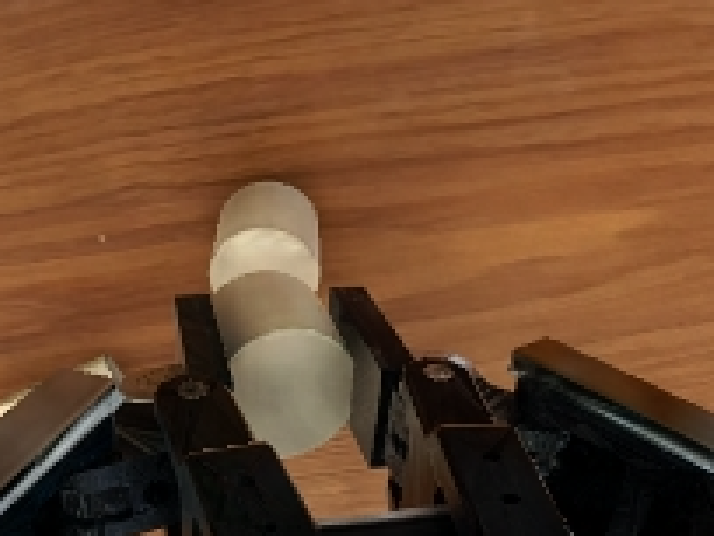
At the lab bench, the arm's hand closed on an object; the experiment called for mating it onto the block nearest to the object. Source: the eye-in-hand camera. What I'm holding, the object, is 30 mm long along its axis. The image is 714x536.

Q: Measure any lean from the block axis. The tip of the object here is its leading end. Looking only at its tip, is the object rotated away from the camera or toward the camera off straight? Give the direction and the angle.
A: Away from the camera, 9°
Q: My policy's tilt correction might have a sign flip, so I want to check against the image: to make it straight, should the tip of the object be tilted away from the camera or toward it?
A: The tip should be tilted toward the camera.
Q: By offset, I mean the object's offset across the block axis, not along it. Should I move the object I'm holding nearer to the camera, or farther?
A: I should move it farther.
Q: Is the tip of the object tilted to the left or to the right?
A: The tip is tilted to the left.
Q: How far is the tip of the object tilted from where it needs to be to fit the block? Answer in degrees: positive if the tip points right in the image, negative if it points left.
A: -11°
